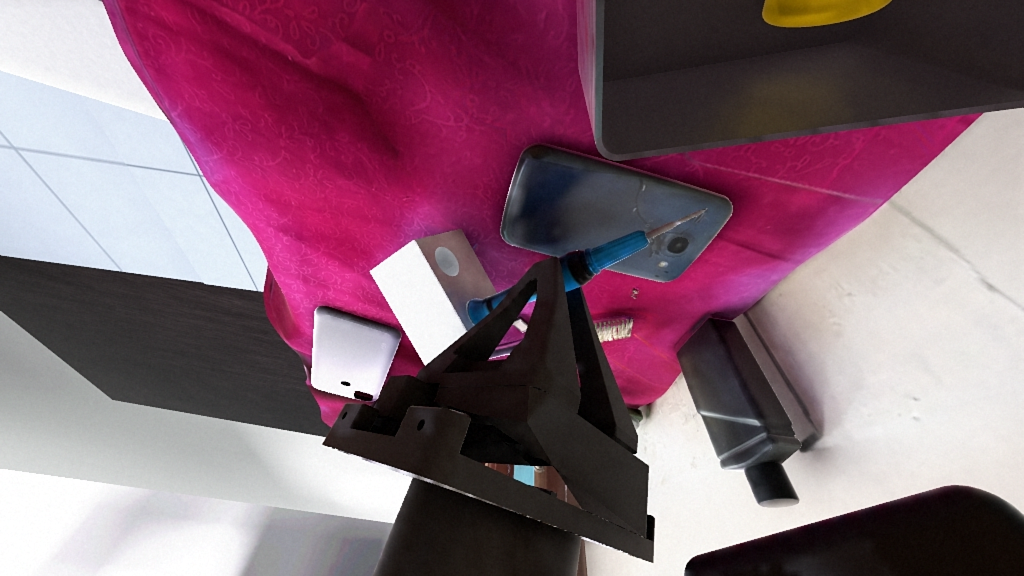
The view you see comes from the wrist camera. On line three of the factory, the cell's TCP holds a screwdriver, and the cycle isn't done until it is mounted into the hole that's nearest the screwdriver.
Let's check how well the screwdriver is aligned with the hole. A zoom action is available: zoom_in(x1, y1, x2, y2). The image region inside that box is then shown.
zoom_in(430, 270, 530, 370)
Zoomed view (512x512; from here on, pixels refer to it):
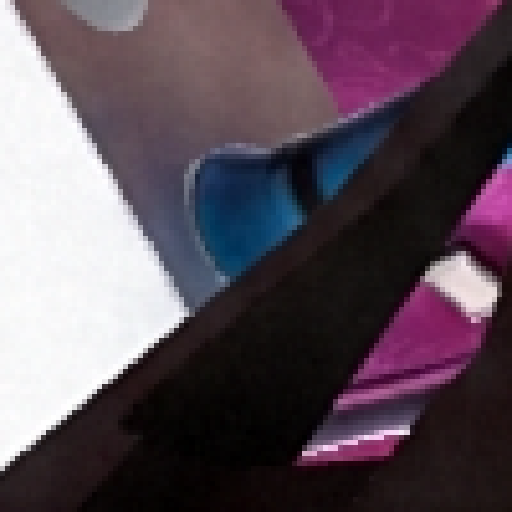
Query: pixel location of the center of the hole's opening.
[241, 224]
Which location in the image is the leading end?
[243, 224]
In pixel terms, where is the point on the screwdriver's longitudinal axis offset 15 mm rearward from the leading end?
[347, 177]
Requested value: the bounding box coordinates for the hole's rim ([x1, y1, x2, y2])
[184, 149, 295, 301]
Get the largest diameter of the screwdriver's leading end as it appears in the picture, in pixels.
159 px
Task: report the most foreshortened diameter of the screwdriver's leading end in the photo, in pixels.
95 px
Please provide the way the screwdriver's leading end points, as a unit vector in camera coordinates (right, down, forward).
[-0.79, 0.37, 0.49]
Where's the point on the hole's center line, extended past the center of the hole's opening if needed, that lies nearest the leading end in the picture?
[251, 220]
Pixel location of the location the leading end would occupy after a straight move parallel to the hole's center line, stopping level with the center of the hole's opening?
[233, 229]
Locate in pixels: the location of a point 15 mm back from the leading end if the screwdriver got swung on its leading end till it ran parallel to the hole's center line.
[347, 173]
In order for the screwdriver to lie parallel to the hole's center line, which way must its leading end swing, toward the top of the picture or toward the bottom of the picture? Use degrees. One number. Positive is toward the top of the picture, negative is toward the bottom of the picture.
-1.2
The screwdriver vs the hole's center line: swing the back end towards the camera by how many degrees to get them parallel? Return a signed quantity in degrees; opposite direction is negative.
-1.3
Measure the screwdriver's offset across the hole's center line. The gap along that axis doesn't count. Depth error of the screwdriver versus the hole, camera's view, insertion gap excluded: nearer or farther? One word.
nearer
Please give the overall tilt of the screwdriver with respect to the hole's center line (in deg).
1.8°
